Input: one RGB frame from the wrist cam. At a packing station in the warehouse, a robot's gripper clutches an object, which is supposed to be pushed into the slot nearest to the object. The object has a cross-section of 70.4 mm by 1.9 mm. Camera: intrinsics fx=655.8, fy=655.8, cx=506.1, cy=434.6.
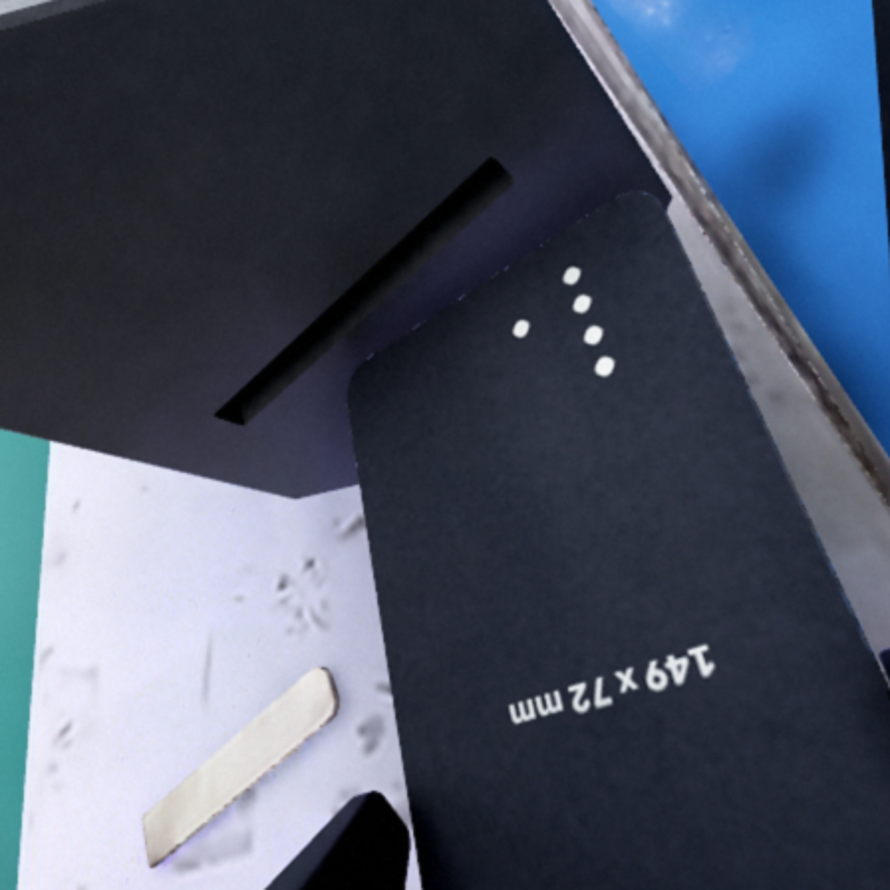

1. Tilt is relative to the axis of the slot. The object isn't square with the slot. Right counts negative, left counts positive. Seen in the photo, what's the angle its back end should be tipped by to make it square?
-7°
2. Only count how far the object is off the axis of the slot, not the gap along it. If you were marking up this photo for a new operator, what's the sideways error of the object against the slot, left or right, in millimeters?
Right, 23 mm
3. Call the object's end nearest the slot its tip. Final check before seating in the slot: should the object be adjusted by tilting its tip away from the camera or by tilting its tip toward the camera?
It should be adjusted by tilting its tip 6° away from the camera.
